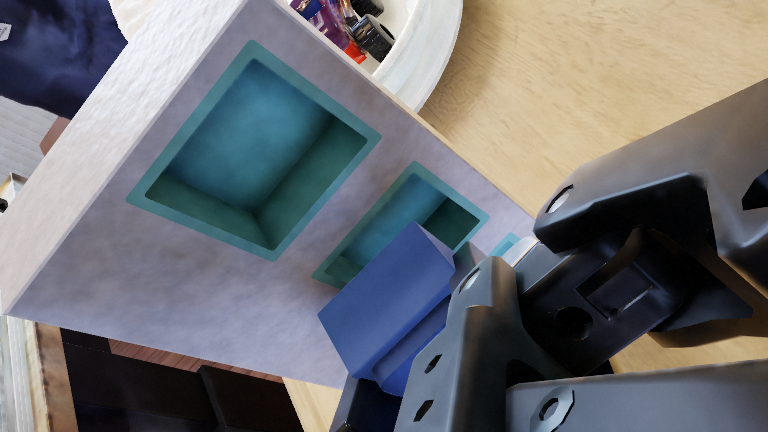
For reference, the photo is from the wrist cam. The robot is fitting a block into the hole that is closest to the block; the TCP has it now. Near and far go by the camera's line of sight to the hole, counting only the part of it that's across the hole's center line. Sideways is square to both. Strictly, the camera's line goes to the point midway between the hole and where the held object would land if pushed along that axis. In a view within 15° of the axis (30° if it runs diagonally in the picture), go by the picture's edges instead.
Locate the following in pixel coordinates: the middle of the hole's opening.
[406, 245]
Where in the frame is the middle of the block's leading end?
[399, 288]
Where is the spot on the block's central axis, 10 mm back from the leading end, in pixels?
[419, 317]
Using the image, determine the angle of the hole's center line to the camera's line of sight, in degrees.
52°
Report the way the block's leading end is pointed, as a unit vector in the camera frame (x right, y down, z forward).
[-0.46, -0.59, 0.66]
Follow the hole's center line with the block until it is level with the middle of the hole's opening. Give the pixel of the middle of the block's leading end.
[380, 262]
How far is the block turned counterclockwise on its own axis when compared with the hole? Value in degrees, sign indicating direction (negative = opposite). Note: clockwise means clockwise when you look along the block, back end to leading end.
-4
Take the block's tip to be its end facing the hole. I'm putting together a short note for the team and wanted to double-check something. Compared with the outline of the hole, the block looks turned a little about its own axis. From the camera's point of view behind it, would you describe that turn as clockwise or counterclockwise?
Clockwise
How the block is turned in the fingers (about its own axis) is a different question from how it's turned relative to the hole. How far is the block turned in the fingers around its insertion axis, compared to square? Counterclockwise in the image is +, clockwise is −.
-4°
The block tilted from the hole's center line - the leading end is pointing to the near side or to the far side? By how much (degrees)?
Near side, 1°
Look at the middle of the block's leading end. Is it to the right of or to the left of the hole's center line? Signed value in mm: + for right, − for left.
-8.1
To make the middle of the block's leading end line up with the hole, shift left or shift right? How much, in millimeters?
Right, 8.1 mm
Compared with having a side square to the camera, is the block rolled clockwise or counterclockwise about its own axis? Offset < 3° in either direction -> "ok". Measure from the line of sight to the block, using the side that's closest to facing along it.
Counterclockwise
